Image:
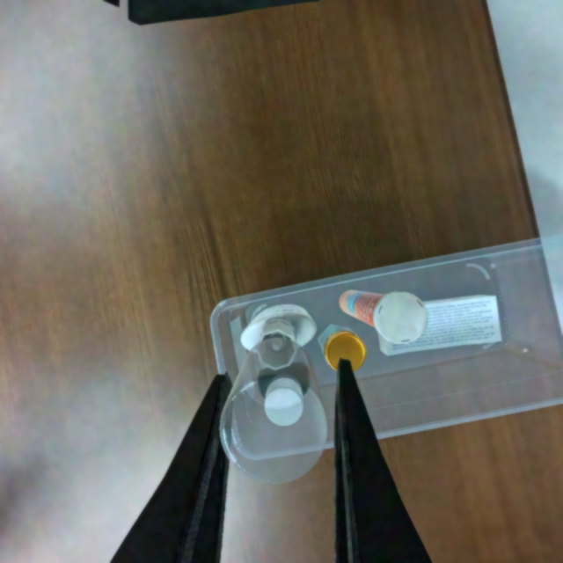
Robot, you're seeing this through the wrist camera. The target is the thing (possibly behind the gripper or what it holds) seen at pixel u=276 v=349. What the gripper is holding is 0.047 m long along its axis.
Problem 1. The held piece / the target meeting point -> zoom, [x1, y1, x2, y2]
[200, 290, 400, 490]
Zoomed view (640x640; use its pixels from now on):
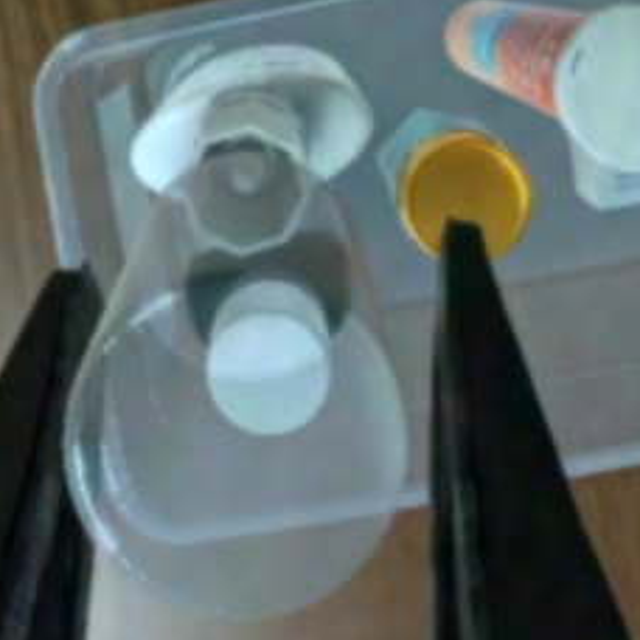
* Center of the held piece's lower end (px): [249, 265]
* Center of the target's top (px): [244, 190]
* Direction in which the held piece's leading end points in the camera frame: [0.01, 0.00, 1.00]
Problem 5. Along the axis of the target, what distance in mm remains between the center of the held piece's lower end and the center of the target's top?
Can't tell exactly when looking along the axis: about 49 to 67 mm. A side view would help.
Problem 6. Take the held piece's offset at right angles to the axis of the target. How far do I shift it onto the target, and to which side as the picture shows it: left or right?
2.4 mm to the left
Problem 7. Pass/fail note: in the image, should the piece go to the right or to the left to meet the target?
To the left
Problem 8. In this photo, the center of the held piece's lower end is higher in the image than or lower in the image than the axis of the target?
Higher
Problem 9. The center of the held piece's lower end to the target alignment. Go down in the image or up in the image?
Down
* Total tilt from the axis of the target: 0°
